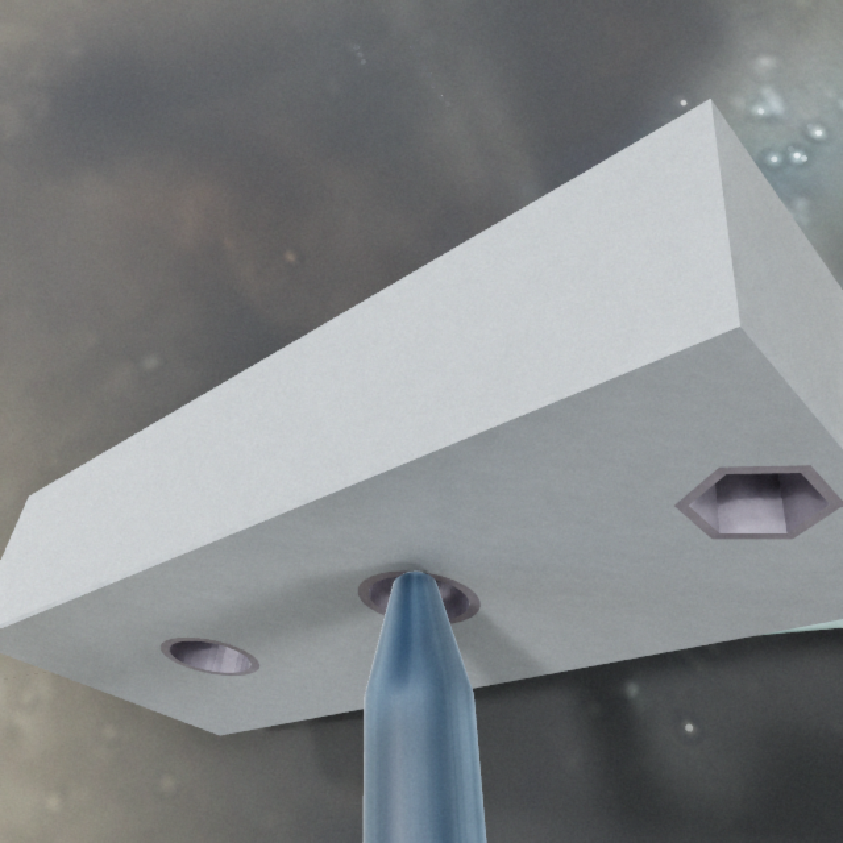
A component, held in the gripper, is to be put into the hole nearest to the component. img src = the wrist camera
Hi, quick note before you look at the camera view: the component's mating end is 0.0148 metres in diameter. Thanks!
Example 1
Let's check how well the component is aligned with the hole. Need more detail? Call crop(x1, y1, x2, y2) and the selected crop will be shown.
crop(70, 333, 580, 843)
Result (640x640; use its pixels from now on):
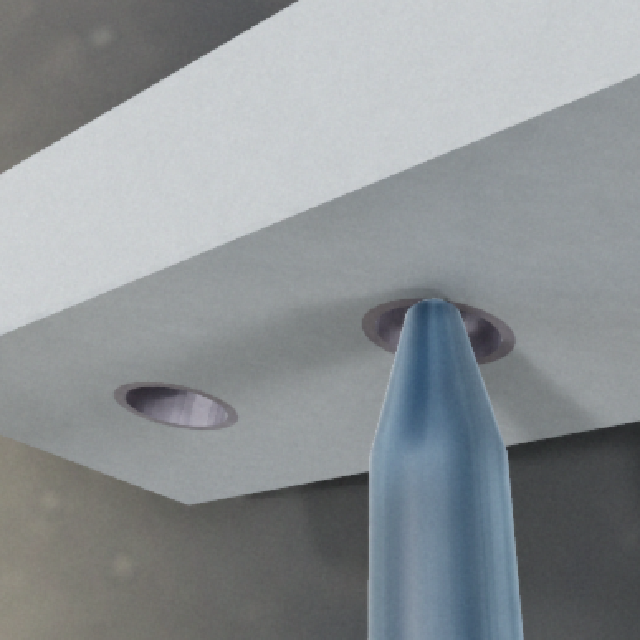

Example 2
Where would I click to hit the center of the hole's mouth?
[438, 334]

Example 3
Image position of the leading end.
[432, 308]

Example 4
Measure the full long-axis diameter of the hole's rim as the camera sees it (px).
127

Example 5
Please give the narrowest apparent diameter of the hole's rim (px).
53

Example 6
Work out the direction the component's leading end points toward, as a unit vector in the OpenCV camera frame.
[-0.04, -0.72, 0.69]

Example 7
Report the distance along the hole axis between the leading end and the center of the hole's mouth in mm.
1.9 mm

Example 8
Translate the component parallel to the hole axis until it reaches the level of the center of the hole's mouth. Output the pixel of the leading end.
[434, 293]

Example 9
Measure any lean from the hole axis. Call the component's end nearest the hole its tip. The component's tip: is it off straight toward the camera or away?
Away, by 9°.

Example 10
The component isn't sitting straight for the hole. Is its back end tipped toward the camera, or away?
Toward

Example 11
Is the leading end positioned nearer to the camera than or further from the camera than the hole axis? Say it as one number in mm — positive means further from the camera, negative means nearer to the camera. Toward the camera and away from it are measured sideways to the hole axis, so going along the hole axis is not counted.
-11.3

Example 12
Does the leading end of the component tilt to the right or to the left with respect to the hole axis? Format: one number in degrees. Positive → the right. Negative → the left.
-8

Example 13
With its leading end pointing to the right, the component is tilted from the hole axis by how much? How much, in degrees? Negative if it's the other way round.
-8
